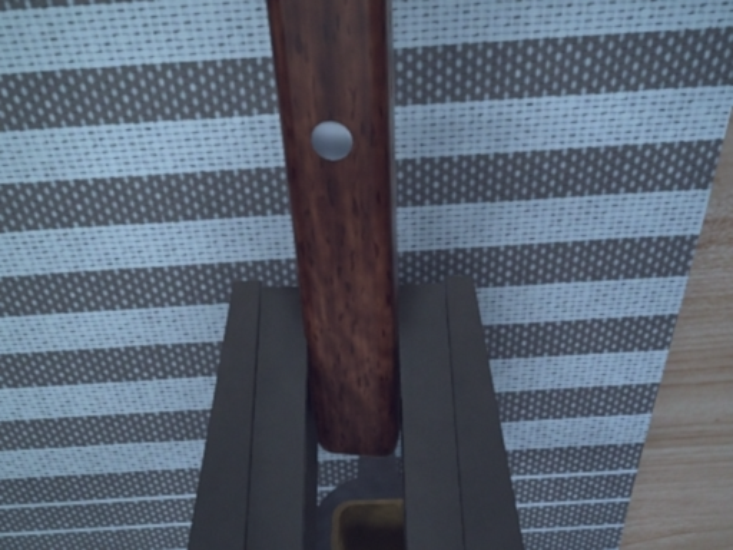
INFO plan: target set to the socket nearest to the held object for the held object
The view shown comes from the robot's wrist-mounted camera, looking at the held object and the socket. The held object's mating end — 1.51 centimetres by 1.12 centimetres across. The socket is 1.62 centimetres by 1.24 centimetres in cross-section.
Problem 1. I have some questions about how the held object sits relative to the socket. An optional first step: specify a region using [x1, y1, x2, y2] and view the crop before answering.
[180, 100, 630, 550]
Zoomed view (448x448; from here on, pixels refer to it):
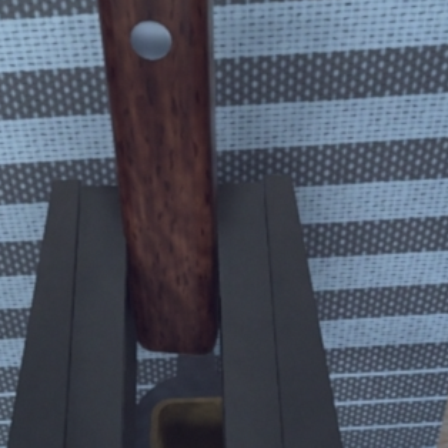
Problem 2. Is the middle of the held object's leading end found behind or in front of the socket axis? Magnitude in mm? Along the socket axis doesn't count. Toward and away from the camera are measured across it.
0 mm
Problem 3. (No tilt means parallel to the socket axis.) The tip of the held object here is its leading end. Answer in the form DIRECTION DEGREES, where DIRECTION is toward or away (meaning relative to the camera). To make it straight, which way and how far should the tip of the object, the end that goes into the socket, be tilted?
toward 2
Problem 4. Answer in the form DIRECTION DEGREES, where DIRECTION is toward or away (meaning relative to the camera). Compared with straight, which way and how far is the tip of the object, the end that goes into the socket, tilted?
away 2
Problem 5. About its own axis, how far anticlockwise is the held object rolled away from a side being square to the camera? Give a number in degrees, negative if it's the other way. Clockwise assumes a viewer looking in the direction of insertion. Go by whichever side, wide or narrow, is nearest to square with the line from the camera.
-11
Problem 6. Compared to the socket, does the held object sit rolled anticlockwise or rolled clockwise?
Clockwise
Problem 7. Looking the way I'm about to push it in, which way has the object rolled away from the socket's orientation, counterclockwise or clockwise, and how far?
Clockwise, 8°.
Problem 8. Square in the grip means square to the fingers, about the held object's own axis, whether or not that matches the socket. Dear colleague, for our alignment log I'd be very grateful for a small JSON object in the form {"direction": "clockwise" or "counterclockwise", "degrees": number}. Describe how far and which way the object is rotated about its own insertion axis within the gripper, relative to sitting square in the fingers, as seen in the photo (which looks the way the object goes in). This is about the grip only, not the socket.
{"direction": "clockwise", "degrees": 8}
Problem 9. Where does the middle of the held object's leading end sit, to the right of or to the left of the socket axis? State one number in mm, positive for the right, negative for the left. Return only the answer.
-2
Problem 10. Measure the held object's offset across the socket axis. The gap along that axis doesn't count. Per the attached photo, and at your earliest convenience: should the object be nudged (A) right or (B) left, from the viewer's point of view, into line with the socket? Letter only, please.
A
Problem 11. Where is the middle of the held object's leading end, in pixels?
[179, 339]
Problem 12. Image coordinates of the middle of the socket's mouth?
[196, 427]
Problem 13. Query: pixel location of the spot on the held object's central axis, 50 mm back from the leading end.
[163, 106]
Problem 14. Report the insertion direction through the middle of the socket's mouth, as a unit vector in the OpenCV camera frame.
[0.05, 0.83, 0.56]
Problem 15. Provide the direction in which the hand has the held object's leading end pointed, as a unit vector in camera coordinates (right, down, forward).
[0.04, 0.81, 0.59]
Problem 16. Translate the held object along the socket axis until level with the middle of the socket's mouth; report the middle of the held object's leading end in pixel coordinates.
[186, 427]
